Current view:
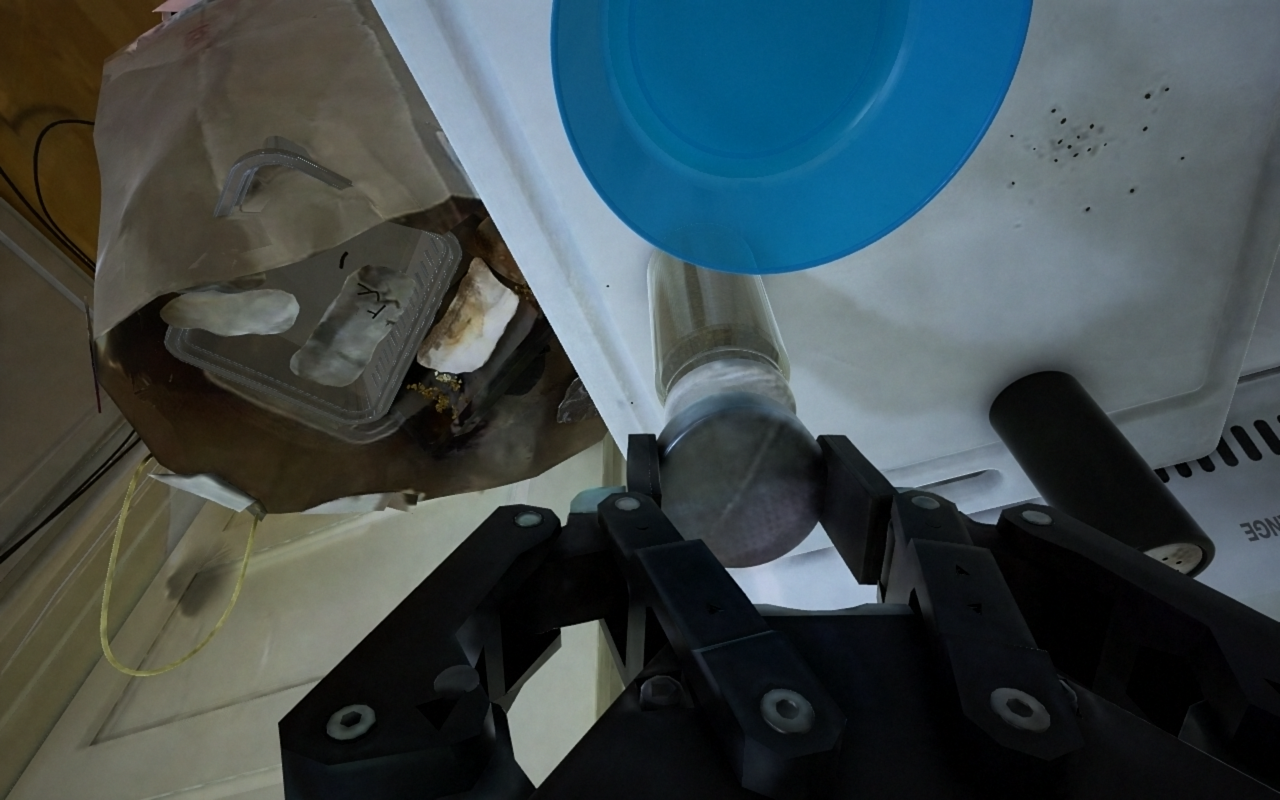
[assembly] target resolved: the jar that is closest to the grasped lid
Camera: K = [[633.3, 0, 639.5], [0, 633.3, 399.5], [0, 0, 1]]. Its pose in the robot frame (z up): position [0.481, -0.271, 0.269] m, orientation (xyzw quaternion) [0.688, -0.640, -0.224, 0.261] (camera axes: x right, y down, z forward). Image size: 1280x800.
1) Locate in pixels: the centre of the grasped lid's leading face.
(731, 469)
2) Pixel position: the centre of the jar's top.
(730, 422)
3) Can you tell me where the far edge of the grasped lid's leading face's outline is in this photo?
(748, 539)
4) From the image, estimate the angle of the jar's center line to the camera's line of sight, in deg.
43 deg
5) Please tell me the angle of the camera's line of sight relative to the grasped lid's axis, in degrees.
26 deg
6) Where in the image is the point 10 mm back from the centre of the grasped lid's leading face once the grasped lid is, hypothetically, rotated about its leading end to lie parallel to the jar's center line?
(737, 497)
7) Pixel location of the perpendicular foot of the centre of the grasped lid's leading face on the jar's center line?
(739, 467)
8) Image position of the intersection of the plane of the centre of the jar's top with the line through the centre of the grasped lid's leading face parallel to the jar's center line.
(723, 423)
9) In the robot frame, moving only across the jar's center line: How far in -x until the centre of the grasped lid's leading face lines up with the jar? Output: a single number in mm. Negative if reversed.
-1
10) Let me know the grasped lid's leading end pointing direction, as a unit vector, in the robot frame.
[-0.37, -0.02, -0.93]
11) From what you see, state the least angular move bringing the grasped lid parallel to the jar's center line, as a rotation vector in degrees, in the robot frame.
[1, -22, 0]
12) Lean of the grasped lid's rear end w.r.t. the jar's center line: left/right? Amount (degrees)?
Right, 5 deg
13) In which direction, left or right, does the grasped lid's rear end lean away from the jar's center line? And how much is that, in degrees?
Right, 5 deg
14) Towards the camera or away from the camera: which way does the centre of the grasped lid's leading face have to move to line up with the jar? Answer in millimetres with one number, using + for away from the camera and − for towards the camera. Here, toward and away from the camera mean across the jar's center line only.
0
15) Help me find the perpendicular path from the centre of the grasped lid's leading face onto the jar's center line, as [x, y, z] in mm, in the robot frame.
[0.7, -2.1, 0.0]
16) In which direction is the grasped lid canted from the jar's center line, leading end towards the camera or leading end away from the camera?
Away
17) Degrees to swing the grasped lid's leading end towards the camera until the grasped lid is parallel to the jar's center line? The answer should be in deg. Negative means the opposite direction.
21
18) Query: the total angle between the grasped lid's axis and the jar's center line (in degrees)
22 deg
